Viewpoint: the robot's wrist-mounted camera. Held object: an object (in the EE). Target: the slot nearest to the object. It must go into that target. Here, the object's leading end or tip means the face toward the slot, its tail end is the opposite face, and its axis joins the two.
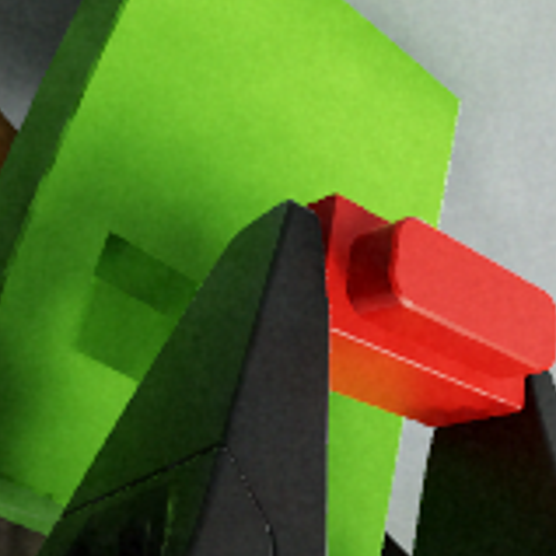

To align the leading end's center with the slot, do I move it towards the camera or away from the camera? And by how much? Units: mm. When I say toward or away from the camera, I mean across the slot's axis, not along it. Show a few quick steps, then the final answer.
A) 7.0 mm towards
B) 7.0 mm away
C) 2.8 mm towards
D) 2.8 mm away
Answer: Leading end at (344, 335), slot at (198, 347)
Gap along the axis ≈ 19.2 mm
Pushed straight in, it lands at (247, 363)
Its miss has a component of 41.9 px away from the camera
Scale that way ≈ 5.97 px/mm
Offset = 41.9 / 5.97 = 7.0 mm
Answer: A
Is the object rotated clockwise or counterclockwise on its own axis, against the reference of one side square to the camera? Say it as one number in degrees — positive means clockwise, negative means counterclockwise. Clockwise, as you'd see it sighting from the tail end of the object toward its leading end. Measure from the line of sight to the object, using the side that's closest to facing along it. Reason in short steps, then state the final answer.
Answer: Across its leading end, its midline runs from (337, 394) to (351, 279)
Square to the camera, that would run from (360, 395) to (328, 276)
So it's rolled about 30° clockwise
Answer: 30
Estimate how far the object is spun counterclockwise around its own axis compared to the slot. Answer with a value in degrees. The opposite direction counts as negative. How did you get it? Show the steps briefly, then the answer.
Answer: Across its leading end, its midline runs from (337, 394) to (351, 279)
Matched to the slot, that would run from (331, 391) to (356, 282)
So it's rolled about 7° counterclockwise
Answer: 7
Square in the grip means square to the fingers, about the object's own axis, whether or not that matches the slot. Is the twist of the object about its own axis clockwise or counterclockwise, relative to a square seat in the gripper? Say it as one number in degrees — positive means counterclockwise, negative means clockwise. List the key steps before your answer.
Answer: Across its leading end, its midline runs from (337, 394) to (351, 279)
Square in the fingers, that would run from (335, 393) to (353, 280)
So it's rolled about 3° counterclockwise
Answer: 3
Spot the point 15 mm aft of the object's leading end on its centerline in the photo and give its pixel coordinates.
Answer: (435, 310)
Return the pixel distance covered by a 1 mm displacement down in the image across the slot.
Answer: 7.8
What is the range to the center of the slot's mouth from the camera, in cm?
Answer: 12.7 cm
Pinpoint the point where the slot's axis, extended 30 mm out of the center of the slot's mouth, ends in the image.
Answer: (357, 294)
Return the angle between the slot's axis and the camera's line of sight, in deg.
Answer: 37
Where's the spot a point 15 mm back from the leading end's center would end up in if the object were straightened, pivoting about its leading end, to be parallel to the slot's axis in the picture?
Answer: (437, 308)
